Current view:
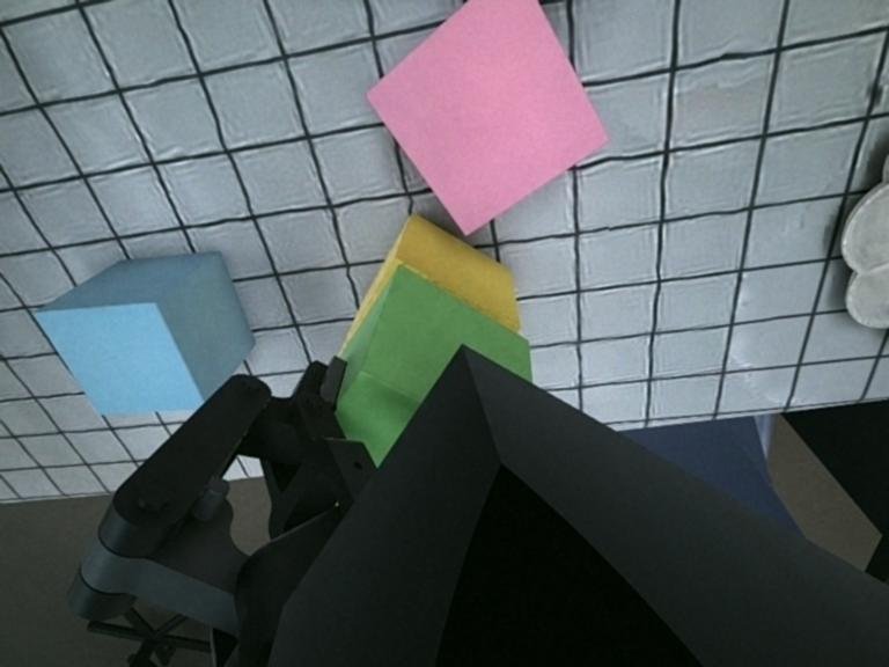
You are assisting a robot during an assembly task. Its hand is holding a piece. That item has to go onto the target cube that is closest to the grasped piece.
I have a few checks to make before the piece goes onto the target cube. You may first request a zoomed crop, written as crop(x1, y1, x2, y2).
crop(250, 130, 580, 460)
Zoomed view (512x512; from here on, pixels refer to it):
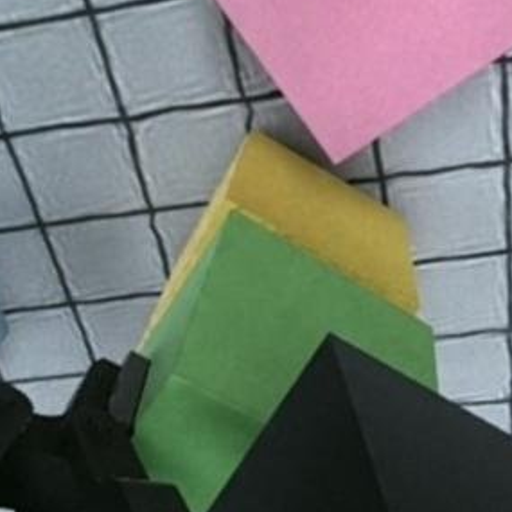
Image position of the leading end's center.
x=273, y=346
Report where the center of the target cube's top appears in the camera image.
x=270, y=337
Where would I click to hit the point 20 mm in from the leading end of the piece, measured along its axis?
x=265, y=389
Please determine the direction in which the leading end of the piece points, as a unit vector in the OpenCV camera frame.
[0.09, -0.58, 0.81]
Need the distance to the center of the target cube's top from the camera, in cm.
23.4 cm
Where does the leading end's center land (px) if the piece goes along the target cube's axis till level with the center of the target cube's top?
x=277, y=327
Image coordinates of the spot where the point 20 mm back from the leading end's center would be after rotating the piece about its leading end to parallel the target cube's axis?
x=267, y=385
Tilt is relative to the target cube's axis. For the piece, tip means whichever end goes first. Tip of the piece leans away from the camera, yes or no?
No
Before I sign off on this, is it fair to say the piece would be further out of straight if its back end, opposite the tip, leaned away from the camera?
Yes
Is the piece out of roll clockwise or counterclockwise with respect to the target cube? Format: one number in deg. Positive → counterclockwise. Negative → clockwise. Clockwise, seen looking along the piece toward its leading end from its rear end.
-2.3
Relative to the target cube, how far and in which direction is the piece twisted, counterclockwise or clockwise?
It's twisted 2.3° clockwise.
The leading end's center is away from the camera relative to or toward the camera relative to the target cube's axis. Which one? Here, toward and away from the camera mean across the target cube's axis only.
Toward
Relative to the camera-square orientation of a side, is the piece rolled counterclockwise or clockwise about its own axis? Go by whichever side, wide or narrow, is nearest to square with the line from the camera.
Clockwise
